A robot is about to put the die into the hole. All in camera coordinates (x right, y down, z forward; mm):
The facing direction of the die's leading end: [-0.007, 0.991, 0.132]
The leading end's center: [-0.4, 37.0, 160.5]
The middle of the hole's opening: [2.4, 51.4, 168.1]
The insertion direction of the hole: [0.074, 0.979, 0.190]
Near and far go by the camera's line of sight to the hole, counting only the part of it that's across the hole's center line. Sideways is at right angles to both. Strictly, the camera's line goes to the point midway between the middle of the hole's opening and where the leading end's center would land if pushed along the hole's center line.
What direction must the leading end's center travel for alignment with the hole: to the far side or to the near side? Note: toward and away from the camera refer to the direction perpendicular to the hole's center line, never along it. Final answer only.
Far side

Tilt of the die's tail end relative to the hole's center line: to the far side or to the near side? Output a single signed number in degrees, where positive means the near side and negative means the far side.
-3

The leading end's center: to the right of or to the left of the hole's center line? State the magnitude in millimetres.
1.8 mm left
